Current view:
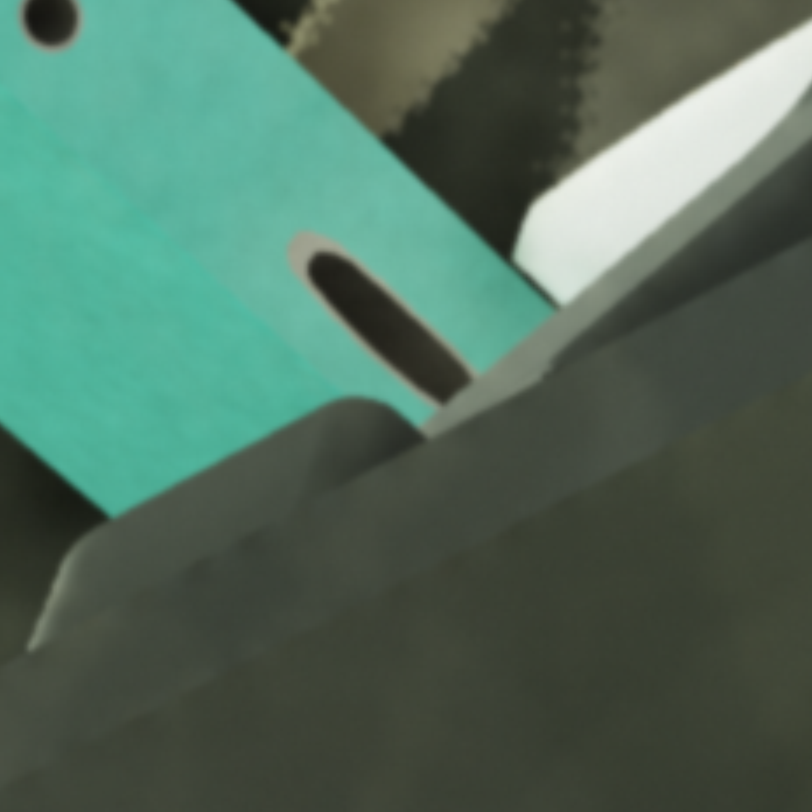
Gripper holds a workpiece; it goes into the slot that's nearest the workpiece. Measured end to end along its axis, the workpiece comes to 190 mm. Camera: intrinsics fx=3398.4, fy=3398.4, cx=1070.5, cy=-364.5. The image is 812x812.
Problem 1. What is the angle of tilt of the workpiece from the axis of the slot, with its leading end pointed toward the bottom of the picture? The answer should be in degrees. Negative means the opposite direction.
+16.3
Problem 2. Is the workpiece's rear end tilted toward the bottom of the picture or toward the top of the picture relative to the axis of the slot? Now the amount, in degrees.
up, 16.3°
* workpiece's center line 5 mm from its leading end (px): (599, 255)
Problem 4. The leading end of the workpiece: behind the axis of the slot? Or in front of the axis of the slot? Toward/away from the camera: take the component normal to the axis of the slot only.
behind
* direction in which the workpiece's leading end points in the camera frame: [-0.79, 0.48, 0.38]
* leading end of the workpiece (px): (543, 287)
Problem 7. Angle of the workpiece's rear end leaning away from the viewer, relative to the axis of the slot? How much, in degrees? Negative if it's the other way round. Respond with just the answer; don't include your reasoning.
+13.7
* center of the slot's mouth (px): (395, 335)
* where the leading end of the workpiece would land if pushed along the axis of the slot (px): (515, 291)
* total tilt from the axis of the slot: 21.1°
